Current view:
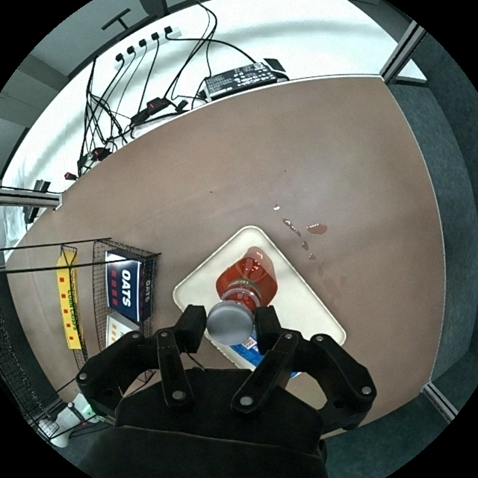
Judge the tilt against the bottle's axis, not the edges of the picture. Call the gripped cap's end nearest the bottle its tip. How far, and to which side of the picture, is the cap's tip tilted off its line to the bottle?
7° to the left

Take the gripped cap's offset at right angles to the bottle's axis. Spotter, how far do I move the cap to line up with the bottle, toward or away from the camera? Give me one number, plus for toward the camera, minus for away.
+2.3 mm

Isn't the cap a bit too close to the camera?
No

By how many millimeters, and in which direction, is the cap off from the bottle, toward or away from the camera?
2.3 mm away from the camera

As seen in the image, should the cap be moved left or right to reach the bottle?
Right
